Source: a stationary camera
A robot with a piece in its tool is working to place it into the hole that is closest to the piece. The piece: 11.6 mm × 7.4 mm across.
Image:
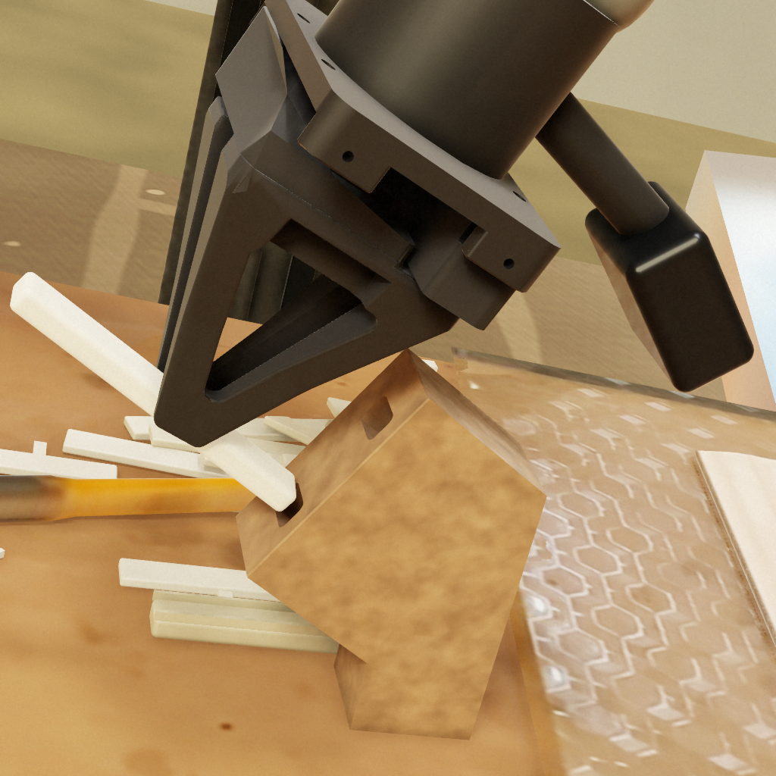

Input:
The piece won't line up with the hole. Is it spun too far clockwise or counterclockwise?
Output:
It's spun 6.4° too far clockwise.
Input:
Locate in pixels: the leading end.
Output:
(288, 495)
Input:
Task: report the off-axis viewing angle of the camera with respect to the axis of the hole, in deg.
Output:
64.5
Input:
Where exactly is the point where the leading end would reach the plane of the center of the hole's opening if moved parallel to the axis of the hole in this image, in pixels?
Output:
(292, 498)
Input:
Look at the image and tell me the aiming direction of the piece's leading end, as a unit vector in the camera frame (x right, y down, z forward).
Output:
[0.69, 0.58, 0.44]
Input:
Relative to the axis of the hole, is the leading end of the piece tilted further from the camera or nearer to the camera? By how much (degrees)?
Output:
0.6° further
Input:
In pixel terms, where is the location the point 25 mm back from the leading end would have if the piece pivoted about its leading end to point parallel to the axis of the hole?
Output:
(219, 443)
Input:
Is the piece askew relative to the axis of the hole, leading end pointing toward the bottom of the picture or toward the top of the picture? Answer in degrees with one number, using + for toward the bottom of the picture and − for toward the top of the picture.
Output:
0.4
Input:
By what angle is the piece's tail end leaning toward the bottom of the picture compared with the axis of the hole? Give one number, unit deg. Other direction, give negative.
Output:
-0.4
